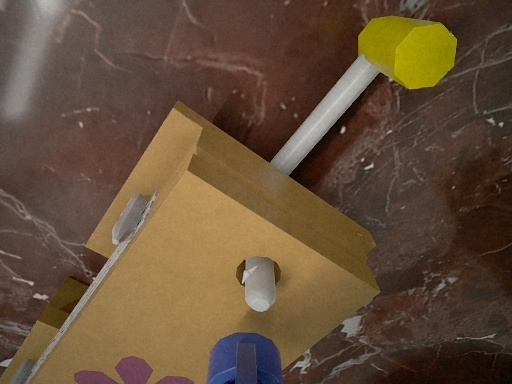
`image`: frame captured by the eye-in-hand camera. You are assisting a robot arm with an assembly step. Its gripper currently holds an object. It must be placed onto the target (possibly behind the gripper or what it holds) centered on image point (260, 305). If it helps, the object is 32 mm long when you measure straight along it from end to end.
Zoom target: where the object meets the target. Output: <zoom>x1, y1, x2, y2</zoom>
<zoom>160, 254, 290, 384</zoom>
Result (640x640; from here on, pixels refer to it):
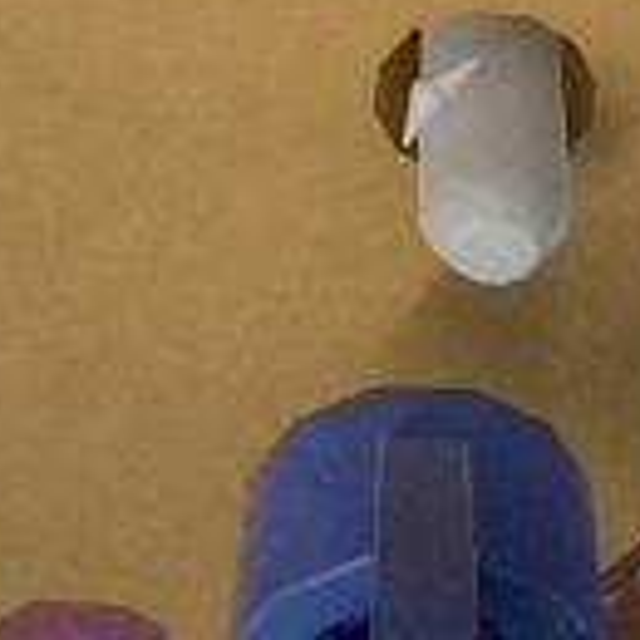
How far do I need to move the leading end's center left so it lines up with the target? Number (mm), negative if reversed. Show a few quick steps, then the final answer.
Leading end at [418, 507], target at [495, 254]
Gap along the axis ≈ 3.6 mm
Pushed straight on, it lands at [419, 456]
Its miss has a component of 75.9 px left
Scale that way ≈ 16.41 px/mm
Offset = 75.9 / 16.41 = 4.6 mm
=> -4.6
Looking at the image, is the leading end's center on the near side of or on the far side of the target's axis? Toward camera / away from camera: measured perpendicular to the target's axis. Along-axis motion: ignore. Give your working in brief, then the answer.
Leading end at [418, 507], target at [495, 254]
Gap along the axis ≈ 3.6 mm
Pushed straight on, it lands at [419, 456]
Its miss has a component of 201.7 px to the far side
Scale that way ≈ 11.21 px/mm
Offset = 201.7 / 11.21 = 18.0 mm
=> far side
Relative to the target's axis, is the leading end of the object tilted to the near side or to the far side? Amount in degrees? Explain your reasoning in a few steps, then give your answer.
If it were straight, the object would be seen about 55° from end-on
It's seen about 49° from end-on
Its back end leans 55 - 49 = 6° to the near side, so its leading end points to the far side
=> 6° to the far side
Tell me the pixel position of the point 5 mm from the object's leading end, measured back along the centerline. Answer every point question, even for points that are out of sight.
[417, 578]
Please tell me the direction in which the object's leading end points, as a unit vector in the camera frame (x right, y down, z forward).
[-0.02, -0.41, 0.91]
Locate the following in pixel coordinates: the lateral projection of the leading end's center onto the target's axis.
[496, 303]
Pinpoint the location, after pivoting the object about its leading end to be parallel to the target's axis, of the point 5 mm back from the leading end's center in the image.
[417, 583]
